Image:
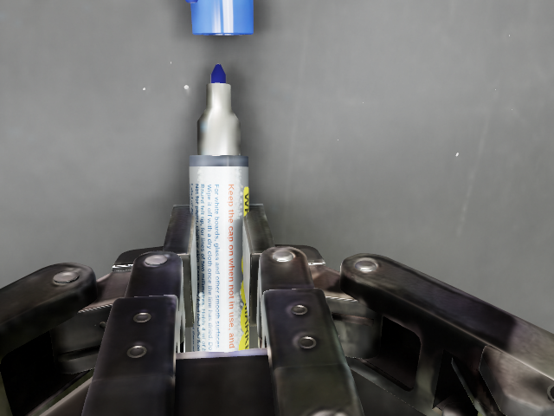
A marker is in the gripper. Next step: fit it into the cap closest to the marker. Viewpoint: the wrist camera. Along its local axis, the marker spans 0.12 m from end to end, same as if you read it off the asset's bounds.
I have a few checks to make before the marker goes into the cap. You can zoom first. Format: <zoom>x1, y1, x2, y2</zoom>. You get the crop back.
<zoom>140, 10, 280, 150</zoom>
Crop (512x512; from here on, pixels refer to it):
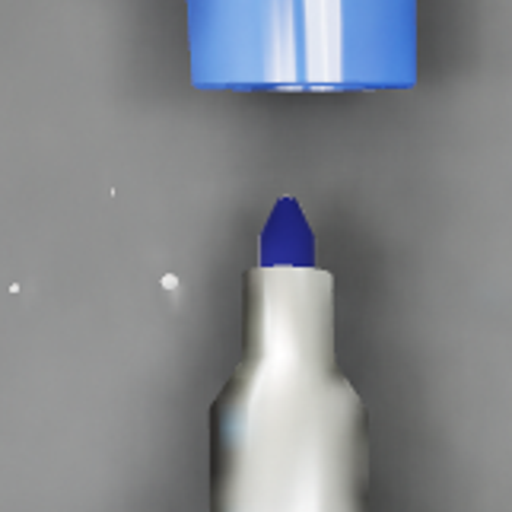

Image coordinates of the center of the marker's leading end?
(287, 195)

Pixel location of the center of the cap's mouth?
(305, 88)

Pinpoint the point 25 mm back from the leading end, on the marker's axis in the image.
(289, 504)

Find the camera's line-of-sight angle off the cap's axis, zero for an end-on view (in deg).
89°

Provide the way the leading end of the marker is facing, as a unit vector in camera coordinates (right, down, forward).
[0.00, -1.00, -0.07]

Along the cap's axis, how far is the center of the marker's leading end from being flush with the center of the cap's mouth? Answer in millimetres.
8.2 mm

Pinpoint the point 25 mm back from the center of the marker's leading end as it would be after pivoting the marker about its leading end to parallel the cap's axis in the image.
(299, 499)

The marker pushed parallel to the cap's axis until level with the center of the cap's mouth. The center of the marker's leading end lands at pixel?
(282, 89)

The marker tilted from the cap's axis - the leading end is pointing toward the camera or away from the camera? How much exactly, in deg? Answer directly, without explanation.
away, 14°

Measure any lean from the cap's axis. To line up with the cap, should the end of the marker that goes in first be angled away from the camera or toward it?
toward

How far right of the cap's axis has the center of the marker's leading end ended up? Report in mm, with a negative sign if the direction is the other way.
-1.8

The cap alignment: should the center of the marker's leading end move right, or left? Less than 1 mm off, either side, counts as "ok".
right

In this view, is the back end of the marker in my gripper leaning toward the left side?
Yes

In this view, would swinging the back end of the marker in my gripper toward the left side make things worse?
Yes
